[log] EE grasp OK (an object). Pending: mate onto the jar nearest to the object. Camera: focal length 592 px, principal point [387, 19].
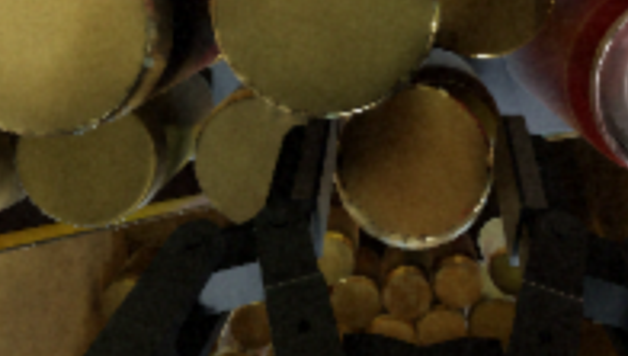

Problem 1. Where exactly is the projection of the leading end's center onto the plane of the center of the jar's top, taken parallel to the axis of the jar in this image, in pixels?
[411, 152]
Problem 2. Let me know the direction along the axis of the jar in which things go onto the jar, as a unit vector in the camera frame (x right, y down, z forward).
[0.00, -0.10, 1.00]
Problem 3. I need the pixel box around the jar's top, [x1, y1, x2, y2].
[379, 87, 503, 208]
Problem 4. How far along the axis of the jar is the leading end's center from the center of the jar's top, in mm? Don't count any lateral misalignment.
Hard to tell at this size: probably 2 to 24 mm. A closer look would help.
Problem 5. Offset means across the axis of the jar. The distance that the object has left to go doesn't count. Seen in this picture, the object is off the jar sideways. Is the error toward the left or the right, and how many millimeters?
Toward the left, 10.5 mm
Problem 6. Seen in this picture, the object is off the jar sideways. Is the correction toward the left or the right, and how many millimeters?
Toward the right, 10.5 mm
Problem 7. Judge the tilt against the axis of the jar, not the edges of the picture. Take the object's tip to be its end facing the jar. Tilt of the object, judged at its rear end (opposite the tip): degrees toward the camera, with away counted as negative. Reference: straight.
29.9°
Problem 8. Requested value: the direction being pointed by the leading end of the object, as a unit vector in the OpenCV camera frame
[0.00, 0.42, 0.91]
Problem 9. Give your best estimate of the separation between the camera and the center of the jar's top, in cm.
21.3 cm
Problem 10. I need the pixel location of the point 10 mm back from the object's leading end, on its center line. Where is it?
[414, 158]
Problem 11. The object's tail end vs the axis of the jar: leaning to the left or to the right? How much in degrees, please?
5.7° right
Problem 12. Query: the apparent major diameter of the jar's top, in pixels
125
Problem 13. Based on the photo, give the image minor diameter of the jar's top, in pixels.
118
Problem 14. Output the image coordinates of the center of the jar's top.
[441, 148]
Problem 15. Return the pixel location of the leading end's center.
[413, 165]
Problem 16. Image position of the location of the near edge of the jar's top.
[429, 88]
